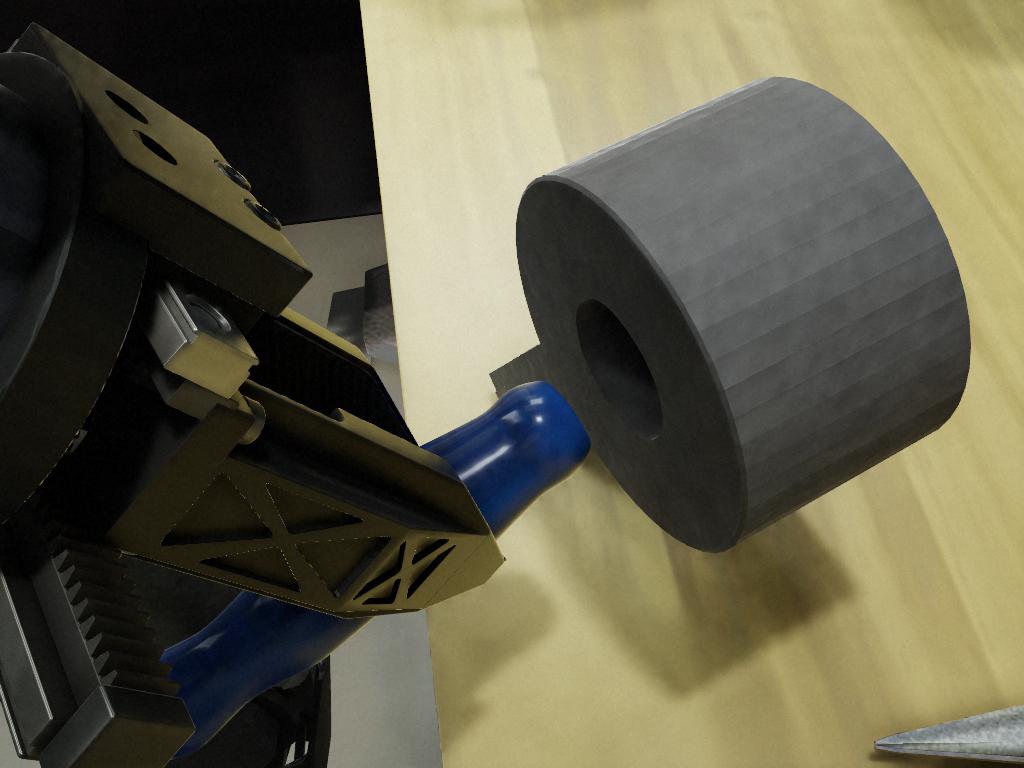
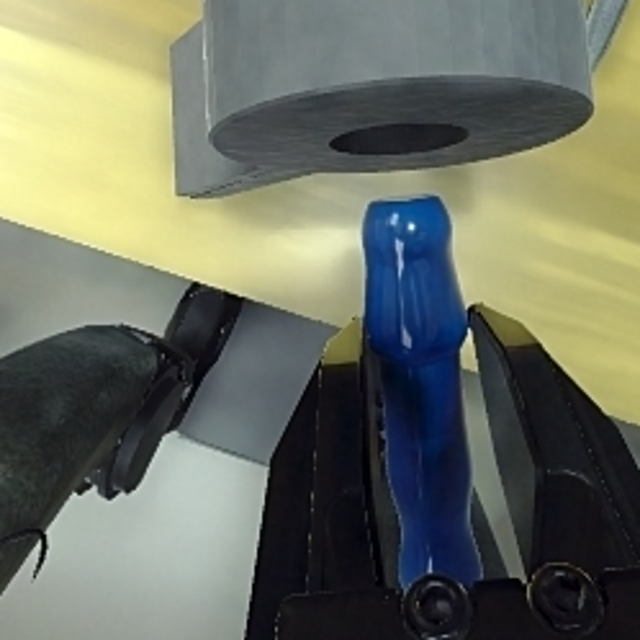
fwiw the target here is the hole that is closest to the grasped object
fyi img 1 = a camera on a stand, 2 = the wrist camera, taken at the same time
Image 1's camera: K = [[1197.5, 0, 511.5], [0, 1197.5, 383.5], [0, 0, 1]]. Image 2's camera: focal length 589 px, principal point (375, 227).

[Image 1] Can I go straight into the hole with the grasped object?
Not yet. Swing the grasped object's rear end 9 degrees up in the image and 8 degrees toward the camera, pivoting on its leading end. Move the grasped object 2.7 mm up in the image and 2.9 mm toward the camera. Then guide it straight in.
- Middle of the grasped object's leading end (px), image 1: (568, 412)
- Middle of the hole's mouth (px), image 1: (617, 370)
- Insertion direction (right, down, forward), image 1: [0.86, -0.43, 0.26]
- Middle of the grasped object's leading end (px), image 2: (403, 197)
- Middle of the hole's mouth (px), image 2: (399, 140)
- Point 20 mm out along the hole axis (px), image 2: (406, 242)
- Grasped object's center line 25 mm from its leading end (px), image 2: (414, 316)
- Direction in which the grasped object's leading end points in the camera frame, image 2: [-0.10, -0.99, -0.14]
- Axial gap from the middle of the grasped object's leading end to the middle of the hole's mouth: 10.8 mm
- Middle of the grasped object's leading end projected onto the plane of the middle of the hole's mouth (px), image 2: (399, 145)
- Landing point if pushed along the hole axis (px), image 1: (619, 385)

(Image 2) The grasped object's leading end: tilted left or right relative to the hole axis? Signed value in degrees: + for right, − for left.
-1
